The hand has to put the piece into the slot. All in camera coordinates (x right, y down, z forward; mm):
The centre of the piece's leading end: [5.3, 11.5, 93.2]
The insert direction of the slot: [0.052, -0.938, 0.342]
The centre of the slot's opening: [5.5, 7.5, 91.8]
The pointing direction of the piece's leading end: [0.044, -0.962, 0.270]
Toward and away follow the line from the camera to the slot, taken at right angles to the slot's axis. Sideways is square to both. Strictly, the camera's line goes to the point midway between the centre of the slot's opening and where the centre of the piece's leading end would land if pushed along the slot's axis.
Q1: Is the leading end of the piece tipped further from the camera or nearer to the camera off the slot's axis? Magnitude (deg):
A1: nearer, 4°
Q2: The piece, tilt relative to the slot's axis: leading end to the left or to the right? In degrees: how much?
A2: 0°
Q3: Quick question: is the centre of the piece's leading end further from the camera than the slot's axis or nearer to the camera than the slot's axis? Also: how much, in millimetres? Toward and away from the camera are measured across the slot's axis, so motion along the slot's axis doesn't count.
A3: further, 2.7 mm
